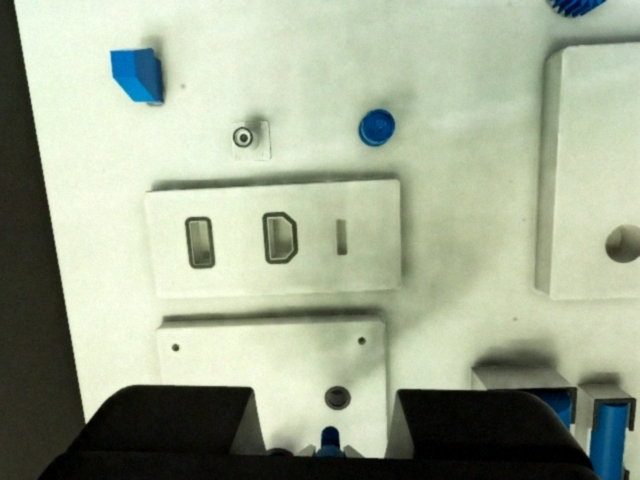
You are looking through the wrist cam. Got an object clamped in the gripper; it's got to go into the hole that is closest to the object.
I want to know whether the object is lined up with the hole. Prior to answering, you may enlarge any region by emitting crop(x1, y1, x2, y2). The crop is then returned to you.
crop(270, 340, 410, 480)
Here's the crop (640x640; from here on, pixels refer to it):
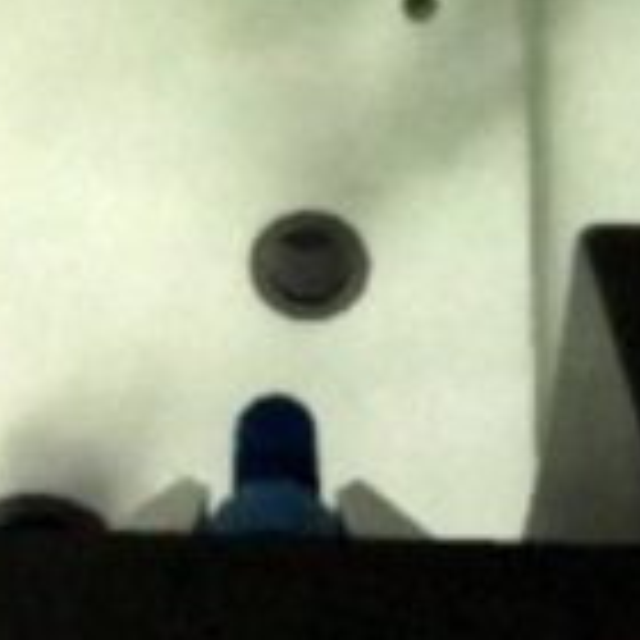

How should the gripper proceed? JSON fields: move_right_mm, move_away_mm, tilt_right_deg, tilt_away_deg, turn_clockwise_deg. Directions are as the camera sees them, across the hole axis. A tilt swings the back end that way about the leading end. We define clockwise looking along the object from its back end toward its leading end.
{"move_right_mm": 3.6, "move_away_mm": -9.1, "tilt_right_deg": 1, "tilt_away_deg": 10, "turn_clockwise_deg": 0}
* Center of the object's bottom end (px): (275, 432)
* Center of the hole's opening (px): (309, 266)
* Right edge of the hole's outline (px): (350, 266)
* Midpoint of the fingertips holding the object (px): (265, 525)
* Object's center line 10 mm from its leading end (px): (274, 487)
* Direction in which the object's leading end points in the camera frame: [0.04, 0.02, 1.00]
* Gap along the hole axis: 13.9 mm
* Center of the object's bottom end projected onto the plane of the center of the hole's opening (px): (276, 343)
